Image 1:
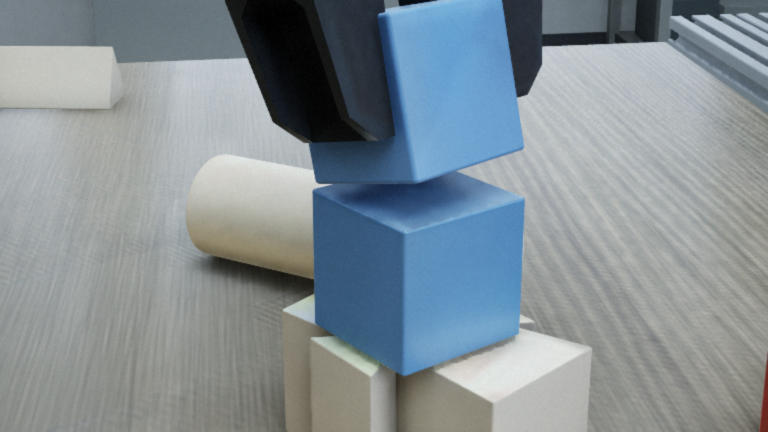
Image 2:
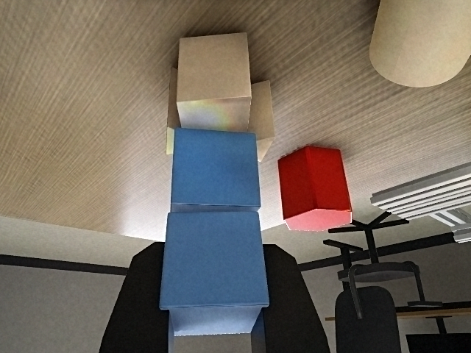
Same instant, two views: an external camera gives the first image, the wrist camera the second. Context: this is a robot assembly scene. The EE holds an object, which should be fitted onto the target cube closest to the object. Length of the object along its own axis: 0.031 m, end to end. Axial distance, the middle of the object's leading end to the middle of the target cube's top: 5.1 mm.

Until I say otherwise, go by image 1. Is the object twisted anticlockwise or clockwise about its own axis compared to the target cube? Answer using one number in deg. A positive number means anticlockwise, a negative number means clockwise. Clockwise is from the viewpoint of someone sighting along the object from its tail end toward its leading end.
6
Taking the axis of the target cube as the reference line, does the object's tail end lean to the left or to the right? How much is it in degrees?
9° left
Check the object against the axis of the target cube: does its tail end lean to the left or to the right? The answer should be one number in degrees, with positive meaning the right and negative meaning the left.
-9
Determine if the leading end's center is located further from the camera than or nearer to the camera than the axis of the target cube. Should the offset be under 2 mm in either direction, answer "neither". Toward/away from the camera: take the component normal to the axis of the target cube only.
neither
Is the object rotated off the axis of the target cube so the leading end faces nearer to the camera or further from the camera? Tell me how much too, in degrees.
10° nearer
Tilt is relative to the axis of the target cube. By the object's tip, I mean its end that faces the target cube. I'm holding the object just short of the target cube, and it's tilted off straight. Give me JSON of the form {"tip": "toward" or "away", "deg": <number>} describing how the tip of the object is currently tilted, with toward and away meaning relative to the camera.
{"tip": "toward", "deg": 10}
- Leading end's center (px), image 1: (420, 166)
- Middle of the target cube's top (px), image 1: (417, 192)
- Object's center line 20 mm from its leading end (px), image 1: (402, 65)
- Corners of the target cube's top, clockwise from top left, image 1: (309, 189), (428, 158), (527, 195), (404, 231)
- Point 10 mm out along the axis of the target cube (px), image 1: (417, 143)
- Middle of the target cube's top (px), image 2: (211, 219)
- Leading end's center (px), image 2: (213, 233)
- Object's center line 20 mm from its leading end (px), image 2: (213, 287)
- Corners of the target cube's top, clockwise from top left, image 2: (170, 203), (262, 206), (243, 232), (169, 230)
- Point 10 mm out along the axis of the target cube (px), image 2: (211, 246)
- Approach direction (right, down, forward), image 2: [-0.03, -0.90, 0.44]
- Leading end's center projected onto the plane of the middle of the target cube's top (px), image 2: (213, 219)
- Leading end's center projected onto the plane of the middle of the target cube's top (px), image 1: (420, 191)
